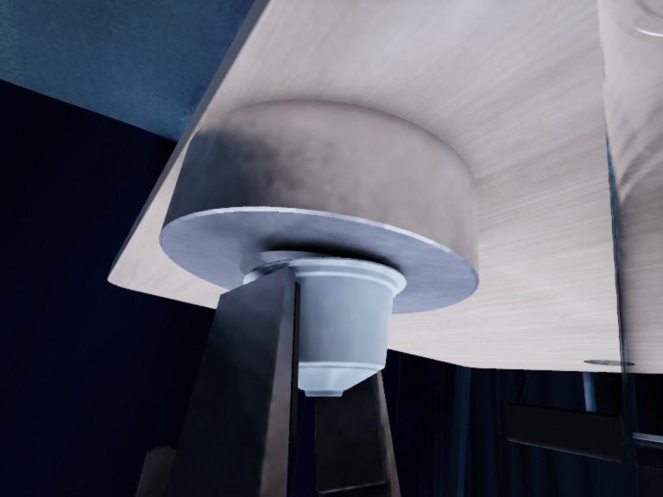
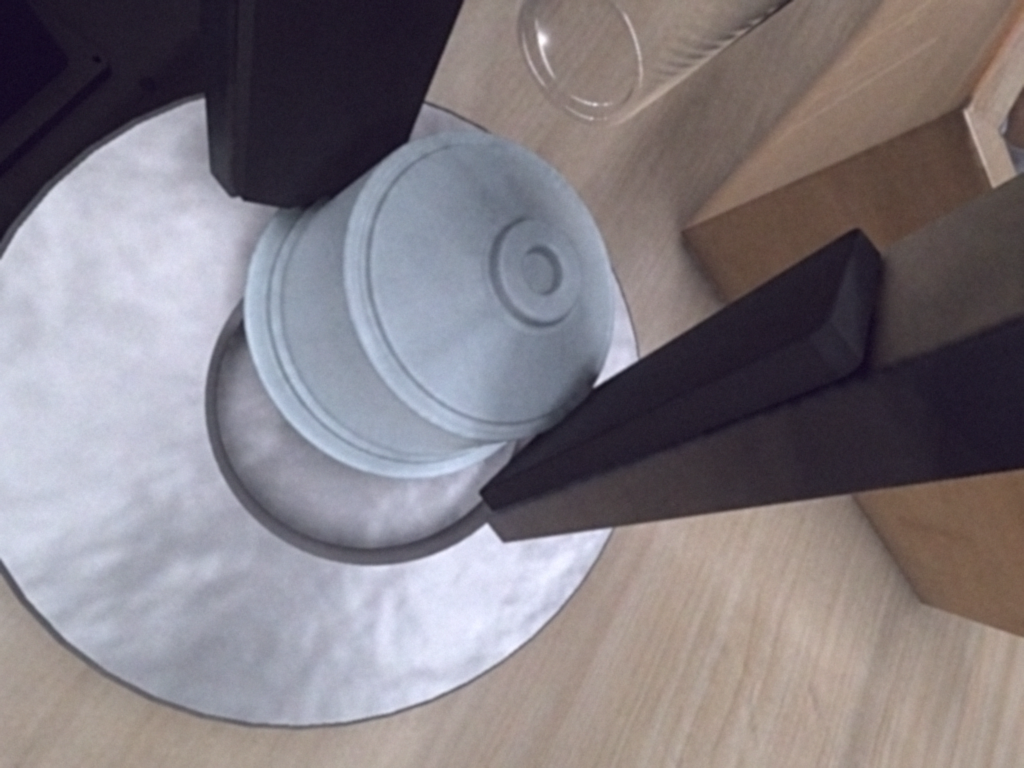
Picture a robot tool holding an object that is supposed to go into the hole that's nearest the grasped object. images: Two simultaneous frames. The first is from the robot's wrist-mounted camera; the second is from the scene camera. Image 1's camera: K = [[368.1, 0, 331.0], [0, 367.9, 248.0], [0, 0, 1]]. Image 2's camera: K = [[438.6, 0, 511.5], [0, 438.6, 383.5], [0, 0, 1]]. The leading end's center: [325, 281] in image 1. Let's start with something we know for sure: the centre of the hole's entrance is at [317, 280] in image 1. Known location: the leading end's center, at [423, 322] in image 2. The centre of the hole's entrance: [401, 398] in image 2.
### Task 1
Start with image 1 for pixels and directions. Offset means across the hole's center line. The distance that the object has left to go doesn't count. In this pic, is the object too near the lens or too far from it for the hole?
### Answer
Too near
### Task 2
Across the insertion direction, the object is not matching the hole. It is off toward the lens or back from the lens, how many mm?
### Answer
Toward the lens, 13.6 mm.
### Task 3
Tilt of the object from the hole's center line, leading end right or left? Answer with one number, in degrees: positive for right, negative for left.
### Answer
-7
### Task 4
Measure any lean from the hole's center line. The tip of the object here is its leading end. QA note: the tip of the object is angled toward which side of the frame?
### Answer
Left
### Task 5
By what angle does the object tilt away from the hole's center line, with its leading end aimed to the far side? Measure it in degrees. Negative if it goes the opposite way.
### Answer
+1
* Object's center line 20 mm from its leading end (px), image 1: [324, 341]
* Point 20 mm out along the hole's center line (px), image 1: [310, 333]
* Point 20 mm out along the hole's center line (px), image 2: [428, 400]
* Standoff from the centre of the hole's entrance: 4.1 mm
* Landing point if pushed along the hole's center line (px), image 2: [418, 325]
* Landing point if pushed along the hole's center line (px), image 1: [326, 270]
